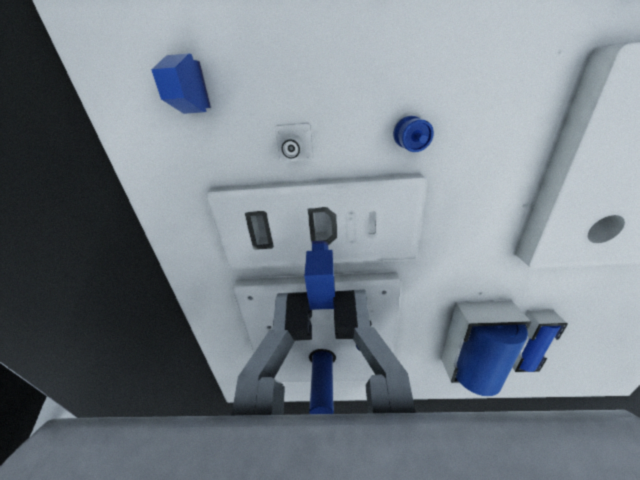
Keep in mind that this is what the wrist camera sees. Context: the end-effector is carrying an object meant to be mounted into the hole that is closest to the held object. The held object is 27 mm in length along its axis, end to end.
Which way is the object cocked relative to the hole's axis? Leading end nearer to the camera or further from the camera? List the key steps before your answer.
Leading end at (321, 254)
20 mm back along its center line: (320, 281)
If it were straight, that would be at (320, 278)
The difference has a component of 3.4 px further from the camera
At about 1.74 px/mm, that's 3.4 / 1.74 = 2.0 mm
Its rear end leans asin(2.0 / 20) = 6° that way, so its leading end points nearer to the camera
So: Nearer
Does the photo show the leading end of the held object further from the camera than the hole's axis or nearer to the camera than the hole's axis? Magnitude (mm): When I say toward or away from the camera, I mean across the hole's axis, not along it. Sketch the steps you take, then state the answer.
Leading end at (321, 254), hole at (323, 227)
Gap along the axis ≈ 18.6 mm
Pushed straight in, it lands at (321, 236)
Its miss has a component of 9.4 px further from the camera
Scale that way ≈ 1.53 px/mm
Offset = 9.4 / 1.53 = 6.1 mm
So: Further, 6.1 mm
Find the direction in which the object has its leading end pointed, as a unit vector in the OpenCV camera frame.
[0.01, -0.58, 0.81]
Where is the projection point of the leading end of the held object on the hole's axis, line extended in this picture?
(322, 244)
